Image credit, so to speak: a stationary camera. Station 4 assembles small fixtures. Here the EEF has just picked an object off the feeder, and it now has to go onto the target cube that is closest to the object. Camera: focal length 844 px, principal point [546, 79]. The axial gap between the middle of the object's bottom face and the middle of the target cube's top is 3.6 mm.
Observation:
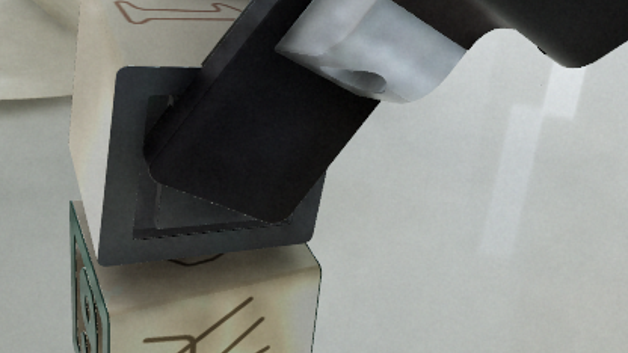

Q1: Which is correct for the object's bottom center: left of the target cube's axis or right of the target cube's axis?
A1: Left
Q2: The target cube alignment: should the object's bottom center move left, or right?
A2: Right
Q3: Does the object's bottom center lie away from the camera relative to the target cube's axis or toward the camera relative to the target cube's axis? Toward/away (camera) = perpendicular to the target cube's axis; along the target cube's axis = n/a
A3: Away
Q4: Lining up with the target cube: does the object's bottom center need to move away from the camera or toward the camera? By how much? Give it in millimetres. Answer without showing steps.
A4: Toward, 5 mm
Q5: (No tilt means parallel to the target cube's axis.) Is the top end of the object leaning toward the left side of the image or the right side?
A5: Right side
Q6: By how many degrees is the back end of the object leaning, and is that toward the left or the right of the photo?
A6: 6°, toward the right.
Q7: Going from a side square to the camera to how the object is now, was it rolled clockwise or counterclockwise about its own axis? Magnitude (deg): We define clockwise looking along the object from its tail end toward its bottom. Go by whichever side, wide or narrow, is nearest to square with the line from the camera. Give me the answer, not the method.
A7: Counterclockwise, 17°
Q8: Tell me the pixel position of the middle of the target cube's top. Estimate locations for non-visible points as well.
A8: [194, 231]
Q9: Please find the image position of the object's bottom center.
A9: [188, 195]
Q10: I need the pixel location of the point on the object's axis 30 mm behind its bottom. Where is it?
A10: [214, 24]
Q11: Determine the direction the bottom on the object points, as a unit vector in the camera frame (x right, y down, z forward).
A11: [-0.29, 0.88, 0.37]
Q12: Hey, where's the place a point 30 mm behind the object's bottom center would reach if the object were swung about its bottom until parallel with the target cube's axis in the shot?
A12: [192, 22]
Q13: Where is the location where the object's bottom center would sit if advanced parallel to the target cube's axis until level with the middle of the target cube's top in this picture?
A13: [187, 214]
